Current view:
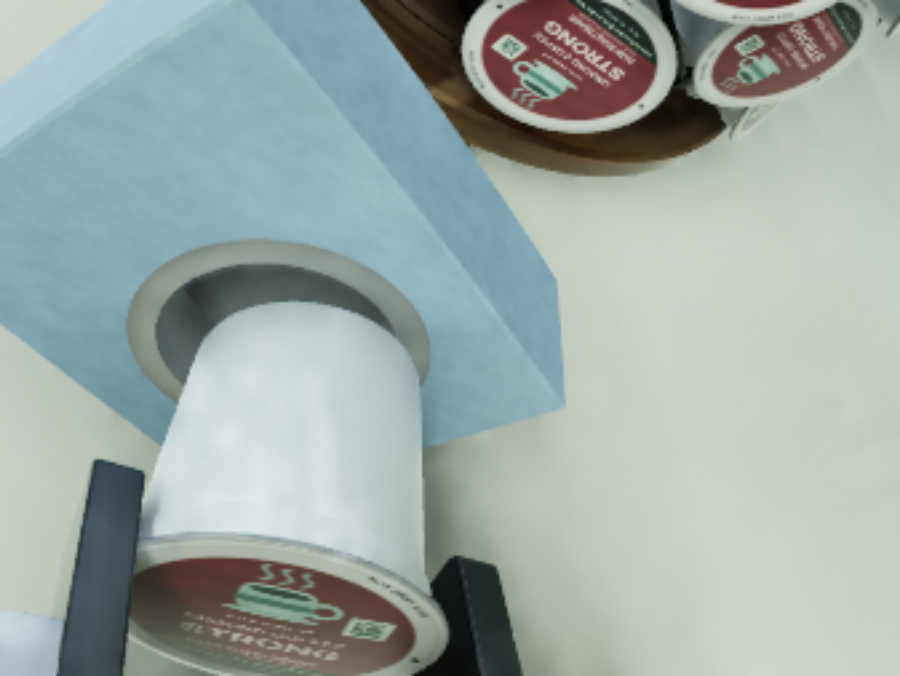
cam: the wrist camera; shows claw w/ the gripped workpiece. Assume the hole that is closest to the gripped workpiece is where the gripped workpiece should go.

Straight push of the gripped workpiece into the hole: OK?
No. Shift the gripped workpiece 5.6 mm left and 2.7 mm towards the camera. Then guide it straight in.
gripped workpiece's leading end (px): (308, 372)
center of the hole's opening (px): (276, 351)
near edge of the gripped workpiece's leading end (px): (321, 299)
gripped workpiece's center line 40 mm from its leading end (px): (270, 596)
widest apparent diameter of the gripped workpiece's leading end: 221 px
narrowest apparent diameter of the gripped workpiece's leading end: 136 px
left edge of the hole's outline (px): (154, 332)
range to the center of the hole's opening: 15.1 cm
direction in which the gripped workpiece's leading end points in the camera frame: [0.14, -0.85, 0.50]
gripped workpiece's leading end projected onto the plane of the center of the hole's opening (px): (308, 367)
